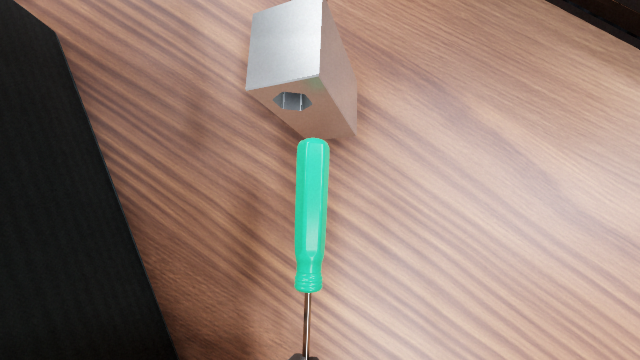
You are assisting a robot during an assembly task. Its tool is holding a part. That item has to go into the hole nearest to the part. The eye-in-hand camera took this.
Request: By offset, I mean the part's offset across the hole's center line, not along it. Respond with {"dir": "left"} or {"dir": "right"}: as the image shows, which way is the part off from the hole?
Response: {"dir": "right"}
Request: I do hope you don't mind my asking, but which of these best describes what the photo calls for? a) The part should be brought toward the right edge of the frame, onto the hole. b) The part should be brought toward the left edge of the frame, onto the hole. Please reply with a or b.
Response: b
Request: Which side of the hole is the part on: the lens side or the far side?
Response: the far side
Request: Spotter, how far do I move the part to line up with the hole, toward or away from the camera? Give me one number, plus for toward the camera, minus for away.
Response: +2 mm
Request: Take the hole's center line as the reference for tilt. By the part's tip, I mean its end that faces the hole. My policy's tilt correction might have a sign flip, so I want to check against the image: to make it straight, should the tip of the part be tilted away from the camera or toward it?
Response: The tip should be tilted away from the camera.
